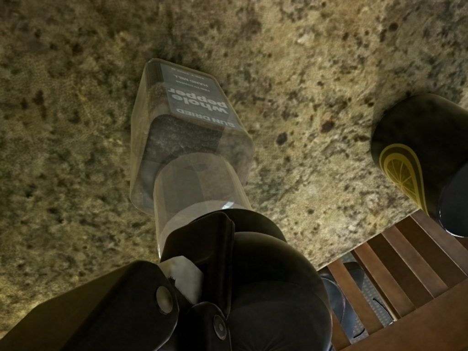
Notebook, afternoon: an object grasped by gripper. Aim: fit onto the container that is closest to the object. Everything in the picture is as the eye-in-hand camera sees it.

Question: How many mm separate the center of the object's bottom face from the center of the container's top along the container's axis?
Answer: 14 mm
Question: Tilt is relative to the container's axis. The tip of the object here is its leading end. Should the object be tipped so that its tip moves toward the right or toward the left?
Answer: Its tip should move toward the right.
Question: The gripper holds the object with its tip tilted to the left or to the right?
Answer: The tip is tilted to the left.
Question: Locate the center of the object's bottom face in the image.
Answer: (226, 264)
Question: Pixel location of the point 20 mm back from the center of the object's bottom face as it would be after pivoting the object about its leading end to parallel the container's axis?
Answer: (238, 305)
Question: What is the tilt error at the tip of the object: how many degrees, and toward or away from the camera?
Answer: 6° away from the camera
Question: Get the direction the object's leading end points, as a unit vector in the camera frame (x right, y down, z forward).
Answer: [-0.22, -0.39, 0.89]
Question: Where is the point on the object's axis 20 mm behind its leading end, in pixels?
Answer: (239, 300)
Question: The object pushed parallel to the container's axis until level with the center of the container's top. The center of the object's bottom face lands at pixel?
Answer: (220, 241)
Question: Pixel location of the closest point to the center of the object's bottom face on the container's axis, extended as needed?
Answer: (216, 267)
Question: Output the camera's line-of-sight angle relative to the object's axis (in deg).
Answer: 38
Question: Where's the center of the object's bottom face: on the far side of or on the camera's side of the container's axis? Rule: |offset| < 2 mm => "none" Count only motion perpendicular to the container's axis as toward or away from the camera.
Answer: none
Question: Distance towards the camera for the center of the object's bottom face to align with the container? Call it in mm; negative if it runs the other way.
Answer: 0
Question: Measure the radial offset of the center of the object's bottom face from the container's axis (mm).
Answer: 4
